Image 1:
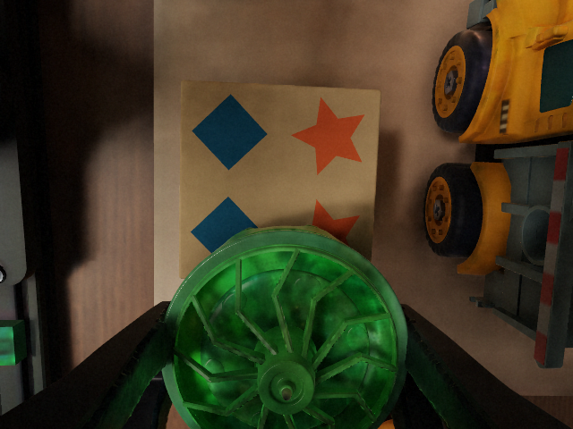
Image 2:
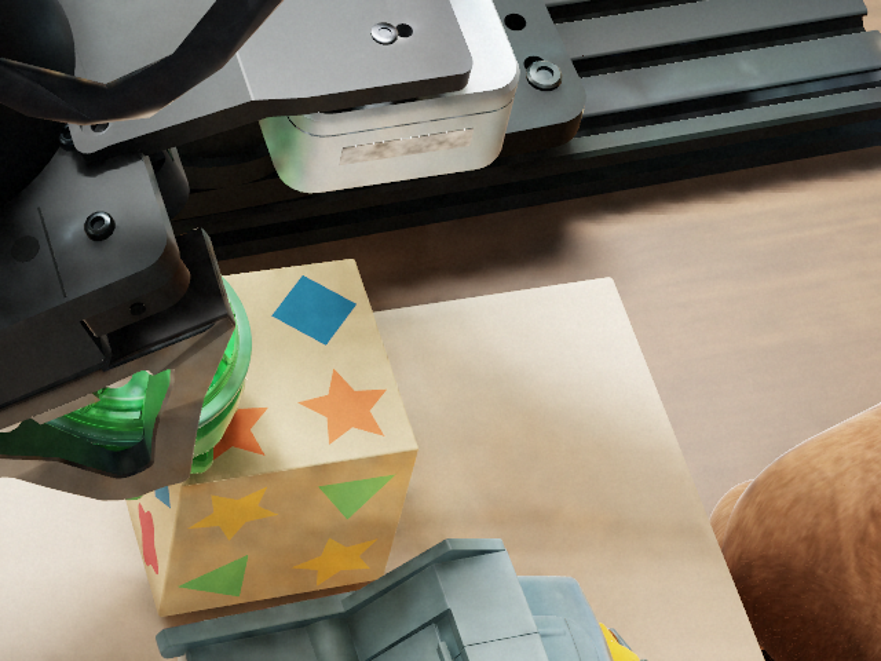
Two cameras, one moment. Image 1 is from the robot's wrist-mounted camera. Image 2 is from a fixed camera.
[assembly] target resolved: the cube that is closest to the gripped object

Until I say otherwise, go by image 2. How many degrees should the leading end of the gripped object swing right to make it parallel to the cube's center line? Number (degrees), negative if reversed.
-0.9

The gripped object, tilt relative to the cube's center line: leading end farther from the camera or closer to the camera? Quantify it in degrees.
closer, 0.8 degrees

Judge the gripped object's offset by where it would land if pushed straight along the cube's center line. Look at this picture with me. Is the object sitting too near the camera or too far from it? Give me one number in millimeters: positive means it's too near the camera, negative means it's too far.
+15 mm
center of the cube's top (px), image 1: (278, 185)
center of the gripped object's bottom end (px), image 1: (284, 316)
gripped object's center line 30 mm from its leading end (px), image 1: (286, 376)
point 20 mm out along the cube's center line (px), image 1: (280, 189)
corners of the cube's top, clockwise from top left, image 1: (178, 77), (384, 87), (371, 286), (176, 280)
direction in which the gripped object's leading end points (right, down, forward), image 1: [-0.02, -0.12, 0.99]
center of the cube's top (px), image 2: (271, 366)
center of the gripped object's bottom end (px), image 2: (113, 399)
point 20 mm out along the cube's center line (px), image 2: (283, 307)
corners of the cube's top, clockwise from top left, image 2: (123, 286), (355, 254), (421, 448), (181, 485)
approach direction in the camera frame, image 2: [-0.16, 0.59, 0.79]
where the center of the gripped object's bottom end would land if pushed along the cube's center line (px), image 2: (113, 400)
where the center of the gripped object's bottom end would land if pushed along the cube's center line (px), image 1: (284, 315)
